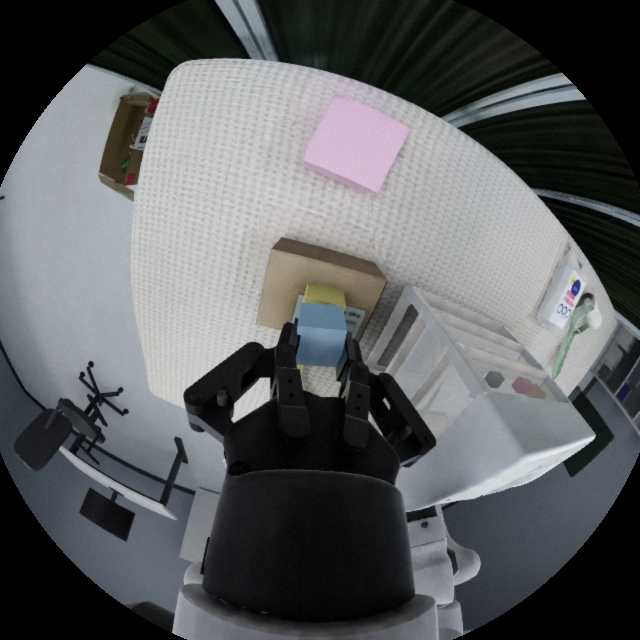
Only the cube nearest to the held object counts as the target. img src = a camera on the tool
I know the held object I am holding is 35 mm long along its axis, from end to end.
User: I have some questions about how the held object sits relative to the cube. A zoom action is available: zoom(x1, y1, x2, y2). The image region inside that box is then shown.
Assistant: zoom(280, 270, 380, 370)
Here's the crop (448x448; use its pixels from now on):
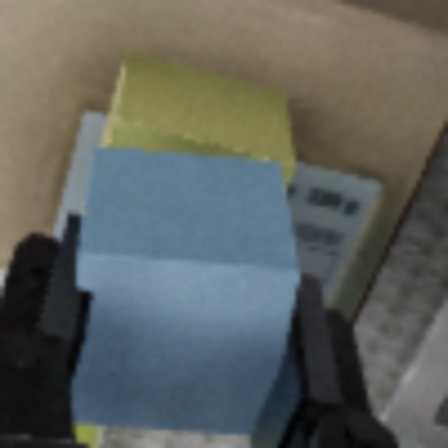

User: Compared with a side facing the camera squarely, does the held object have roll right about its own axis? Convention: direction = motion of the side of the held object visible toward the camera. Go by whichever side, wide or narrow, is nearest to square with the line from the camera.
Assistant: Yes

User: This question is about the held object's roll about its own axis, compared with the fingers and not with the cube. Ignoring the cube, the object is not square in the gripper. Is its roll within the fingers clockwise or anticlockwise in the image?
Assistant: Anticlockwise

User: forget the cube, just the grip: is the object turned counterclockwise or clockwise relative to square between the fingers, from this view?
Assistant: counterclockwise

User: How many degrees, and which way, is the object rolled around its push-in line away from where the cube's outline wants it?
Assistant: 11° counterclockwise.

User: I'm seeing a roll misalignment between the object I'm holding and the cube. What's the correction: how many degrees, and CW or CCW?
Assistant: 11° CW

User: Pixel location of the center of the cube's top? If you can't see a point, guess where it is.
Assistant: [180, 220]

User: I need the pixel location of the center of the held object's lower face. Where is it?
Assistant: [178, 233]

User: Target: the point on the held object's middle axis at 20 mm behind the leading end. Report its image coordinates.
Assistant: [178, 296]

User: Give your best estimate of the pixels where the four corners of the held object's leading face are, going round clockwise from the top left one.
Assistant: [93, 144], [281, 160], [256, 314], [84, 301]

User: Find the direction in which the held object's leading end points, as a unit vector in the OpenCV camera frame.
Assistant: [0.00, -0.52, 0.85]

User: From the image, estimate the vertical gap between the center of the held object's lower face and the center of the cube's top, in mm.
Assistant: 9

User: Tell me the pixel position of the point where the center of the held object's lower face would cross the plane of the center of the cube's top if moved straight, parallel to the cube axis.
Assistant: [178, 210]

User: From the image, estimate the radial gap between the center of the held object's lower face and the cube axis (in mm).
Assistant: 2
